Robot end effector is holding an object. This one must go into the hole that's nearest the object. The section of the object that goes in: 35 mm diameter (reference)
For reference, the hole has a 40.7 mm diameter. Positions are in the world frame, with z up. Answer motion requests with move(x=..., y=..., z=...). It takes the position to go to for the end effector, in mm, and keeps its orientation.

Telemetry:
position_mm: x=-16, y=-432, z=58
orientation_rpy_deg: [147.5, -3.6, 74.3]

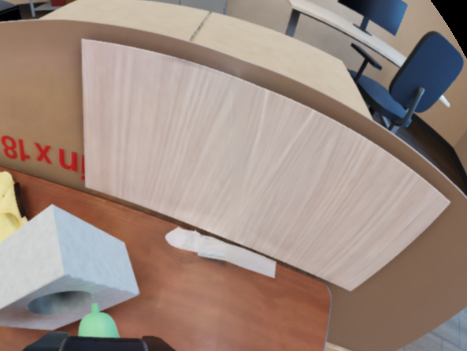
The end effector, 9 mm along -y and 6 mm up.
move(x=-16, y=-441, z=64)
